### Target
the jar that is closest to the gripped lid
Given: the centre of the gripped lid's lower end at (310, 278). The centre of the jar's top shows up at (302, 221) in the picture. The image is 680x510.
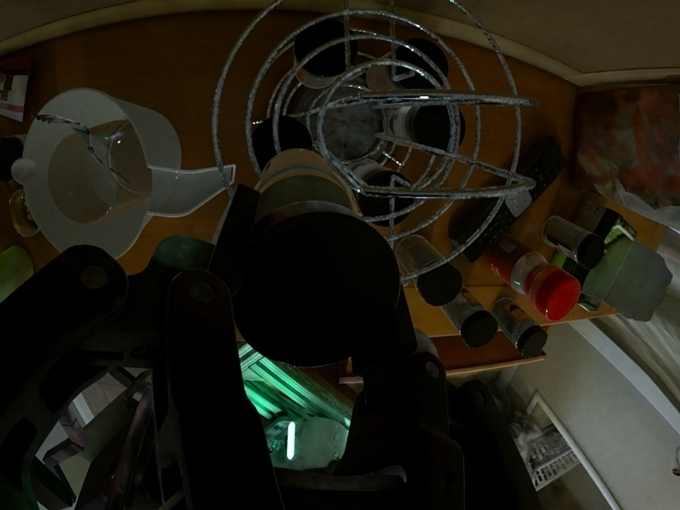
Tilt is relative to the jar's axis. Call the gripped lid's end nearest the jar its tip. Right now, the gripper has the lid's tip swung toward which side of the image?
Left

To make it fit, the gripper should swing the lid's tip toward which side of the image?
Right

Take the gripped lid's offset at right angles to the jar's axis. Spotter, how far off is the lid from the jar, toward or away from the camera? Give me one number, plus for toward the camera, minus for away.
-5.6 mm

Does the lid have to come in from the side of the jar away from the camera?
Yes
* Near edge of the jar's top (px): (296, 172)
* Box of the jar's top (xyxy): [253, 173, 350, 265]
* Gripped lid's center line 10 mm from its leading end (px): (317, 295)
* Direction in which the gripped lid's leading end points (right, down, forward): [-0.27, -0.36, 0.89]
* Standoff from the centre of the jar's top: 36.5 mm
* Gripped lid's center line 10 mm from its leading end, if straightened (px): (312, 296)
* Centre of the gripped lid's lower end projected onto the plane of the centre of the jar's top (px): (304, 235)
